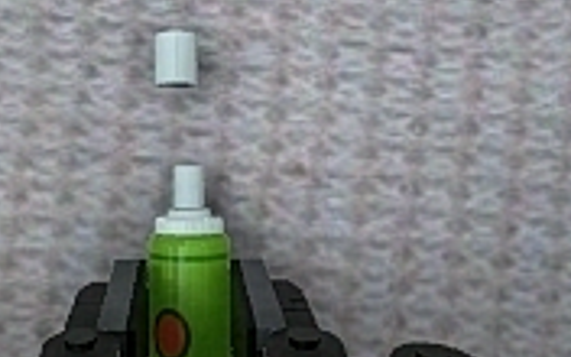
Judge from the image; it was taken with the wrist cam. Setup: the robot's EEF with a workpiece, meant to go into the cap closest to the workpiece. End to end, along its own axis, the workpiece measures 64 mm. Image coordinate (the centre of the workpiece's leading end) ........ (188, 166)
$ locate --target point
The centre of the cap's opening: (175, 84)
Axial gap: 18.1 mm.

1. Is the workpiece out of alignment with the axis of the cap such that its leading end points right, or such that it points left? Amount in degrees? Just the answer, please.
0 degrees

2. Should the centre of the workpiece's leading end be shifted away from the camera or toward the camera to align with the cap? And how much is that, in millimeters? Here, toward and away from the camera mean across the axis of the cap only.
Unclear from this view: somewhere between 13 mm toward and 13 mm away. A closer look or another angle would help.

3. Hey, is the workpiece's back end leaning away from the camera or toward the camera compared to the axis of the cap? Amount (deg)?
0 degrees
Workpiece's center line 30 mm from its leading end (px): (189, 304)
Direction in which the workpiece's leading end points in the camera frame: [-0.01, -1.00, 0.04]
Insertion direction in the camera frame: [-0.01, -1.00, 0.04]
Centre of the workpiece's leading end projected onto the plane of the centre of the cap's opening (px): (187, 83)
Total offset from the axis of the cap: 3 mm
